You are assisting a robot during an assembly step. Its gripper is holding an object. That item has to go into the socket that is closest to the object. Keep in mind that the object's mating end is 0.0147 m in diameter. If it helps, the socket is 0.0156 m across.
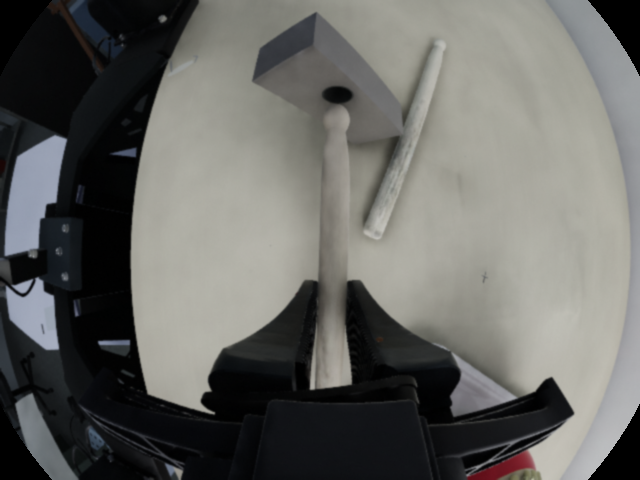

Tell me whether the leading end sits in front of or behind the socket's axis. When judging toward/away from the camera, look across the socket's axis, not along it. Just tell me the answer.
behind
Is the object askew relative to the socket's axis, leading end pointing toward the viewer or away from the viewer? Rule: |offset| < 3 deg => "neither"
neither
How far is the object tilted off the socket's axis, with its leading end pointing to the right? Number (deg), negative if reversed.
-1
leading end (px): (336, 105)
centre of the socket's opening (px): (337, 95)
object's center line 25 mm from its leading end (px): (336, 143)
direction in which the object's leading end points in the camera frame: [0.03, -1.00, 0.04]
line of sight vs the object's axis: 56 deg
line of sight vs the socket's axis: 54 deg
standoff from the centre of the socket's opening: 2 mm
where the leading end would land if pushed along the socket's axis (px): (336, 102)
